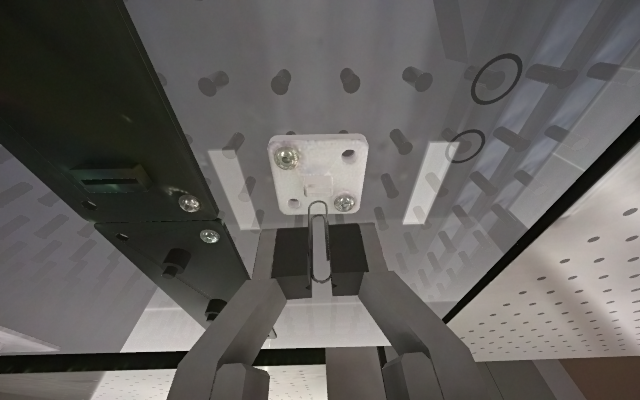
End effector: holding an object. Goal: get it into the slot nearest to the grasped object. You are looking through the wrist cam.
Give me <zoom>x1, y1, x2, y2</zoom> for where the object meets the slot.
<zoom>280, 150, 380, 250</zoom>
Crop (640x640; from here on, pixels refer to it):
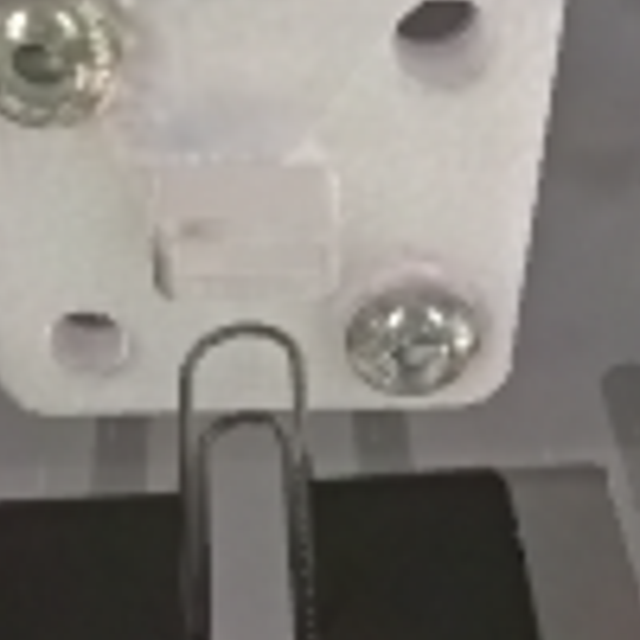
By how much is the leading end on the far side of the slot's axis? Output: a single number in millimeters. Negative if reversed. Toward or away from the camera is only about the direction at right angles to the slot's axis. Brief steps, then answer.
Leading end at (239, 324), slot at (246, 261)
Gap along the axis ≈ 5.6 mm
Pushed straight in, it lands at (239, 270)
Its miss has a component of 8.9 px further from the camera
Scale that way ≈ 11.84 px/mm
Offset = 8.9 / 11.84 = 0.8 mm
So: 0.8
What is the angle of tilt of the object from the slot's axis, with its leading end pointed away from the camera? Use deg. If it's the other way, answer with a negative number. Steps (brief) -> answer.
If it were straight, the object would be seen about 41° from end-on
It's seen about 42° from end-on
Its back end leans 42 - 41 = 1° further from the camera, so its leading end points nearer to the camera
So: -1
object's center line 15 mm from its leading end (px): (246, 508)
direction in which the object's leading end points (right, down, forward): [-0.04, -0.67, 0.74]
